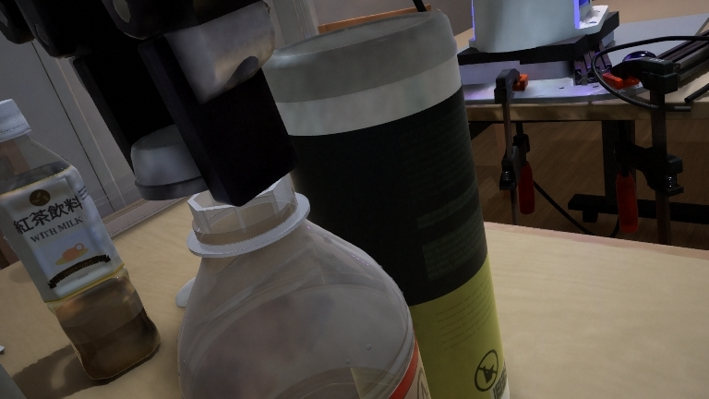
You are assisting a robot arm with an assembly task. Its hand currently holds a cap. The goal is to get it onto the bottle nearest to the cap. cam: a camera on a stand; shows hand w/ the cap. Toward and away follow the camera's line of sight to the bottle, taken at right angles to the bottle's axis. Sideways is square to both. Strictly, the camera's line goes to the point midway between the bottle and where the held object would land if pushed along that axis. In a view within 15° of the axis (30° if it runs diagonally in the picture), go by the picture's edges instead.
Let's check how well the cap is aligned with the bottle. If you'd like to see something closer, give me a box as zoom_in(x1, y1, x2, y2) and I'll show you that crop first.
zoom_in(60, 40, 340, 320)
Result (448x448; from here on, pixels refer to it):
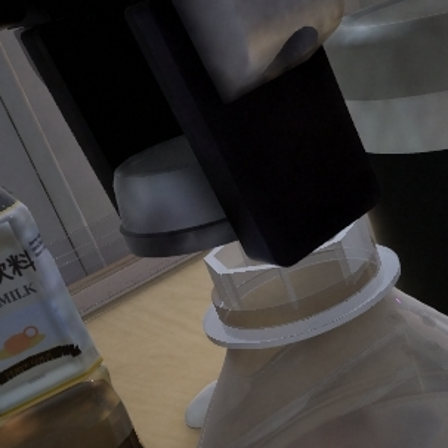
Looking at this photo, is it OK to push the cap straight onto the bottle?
No. Shift the cap 7.1 mm to the right and 6.9 mm nearer to the camera. Then push it straight on.
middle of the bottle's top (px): (283, 235)
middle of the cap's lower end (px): (225, 215)
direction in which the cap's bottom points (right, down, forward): [0.22, 0.89, 0.39]
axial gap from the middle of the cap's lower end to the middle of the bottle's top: 3.9 mm
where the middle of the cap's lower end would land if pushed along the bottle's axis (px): (234, 238)
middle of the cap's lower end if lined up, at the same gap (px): (274, 211)
